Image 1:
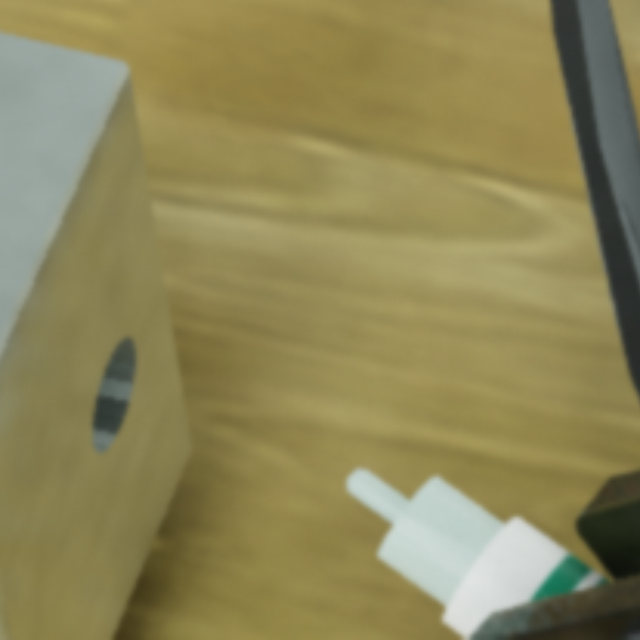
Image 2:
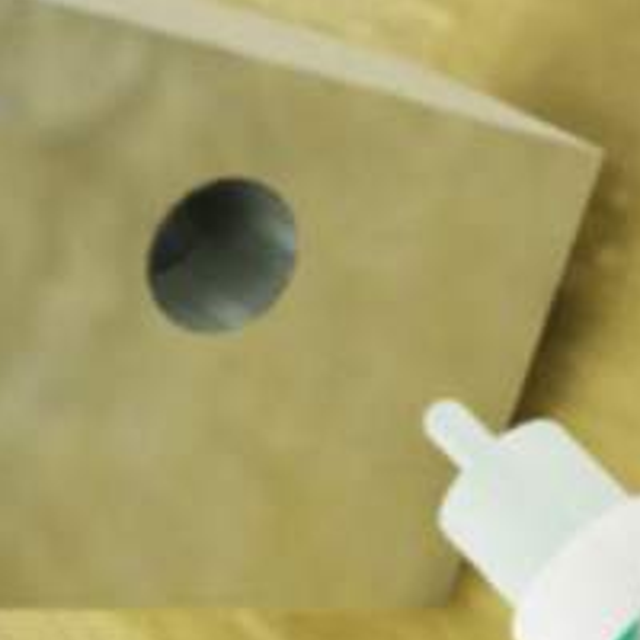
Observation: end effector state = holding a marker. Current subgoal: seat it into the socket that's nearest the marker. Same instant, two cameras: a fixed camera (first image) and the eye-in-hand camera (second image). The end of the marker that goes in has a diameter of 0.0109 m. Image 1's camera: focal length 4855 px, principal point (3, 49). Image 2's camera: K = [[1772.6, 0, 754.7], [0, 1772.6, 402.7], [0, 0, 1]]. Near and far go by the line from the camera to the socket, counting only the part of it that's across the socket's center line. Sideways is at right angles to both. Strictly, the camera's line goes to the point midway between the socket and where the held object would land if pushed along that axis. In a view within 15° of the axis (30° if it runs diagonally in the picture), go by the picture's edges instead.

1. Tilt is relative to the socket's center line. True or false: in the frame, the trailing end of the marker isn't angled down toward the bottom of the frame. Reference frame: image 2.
False
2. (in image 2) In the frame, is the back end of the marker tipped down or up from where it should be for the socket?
down
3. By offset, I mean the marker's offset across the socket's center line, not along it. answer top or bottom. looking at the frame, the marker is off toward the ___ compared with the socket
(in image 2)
bottom
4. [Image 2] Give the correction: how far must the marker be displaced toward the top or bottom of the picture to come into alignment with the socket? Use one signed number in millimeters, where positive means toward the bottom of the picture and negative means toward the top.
-0.6 mm
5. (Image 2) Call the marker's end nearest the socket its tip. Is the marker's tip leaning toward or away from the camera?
It's leaning toward the camera.
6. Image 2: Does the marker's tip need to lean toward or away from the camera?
It needs to lean away from the camera.
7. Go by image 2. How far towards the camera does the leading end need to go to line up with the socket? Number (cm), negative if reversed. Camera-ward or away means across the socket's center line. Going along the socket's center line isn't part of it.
+0.21
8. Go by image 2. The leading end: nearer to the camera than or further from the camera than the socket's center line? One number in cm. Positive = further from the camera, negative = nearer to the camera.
+0.21
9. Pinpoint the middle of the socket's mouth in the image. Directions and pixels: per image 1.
(114, 395)
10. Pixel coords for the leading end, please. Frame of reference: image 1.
(349, 475)
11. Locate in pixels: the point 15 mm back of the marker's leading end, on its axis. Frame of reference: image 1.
(459, 554)
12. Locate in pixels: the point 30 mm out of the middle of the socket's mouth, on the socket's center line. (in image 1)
(368, 461)
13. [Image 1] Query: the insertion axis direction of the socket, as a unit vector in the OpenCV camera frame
[-0.93, -0.22, 0.31]
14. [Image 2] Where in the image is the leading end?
(433, 407)
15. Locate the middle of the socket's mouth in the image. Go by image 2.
(225, 257)
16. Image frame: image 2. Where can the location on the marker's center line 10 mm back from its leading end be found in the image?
(520, 498)
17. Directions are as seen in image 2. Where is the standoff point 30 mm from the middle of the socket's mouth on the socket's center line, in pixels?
(435, 398)
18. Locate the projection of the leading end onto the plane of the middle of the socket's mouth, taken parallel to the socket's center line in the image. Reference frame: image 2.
(238, 275)
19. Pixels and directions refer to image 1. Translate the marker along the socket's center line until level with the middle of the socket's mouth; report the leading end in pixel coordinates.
(111, 413)
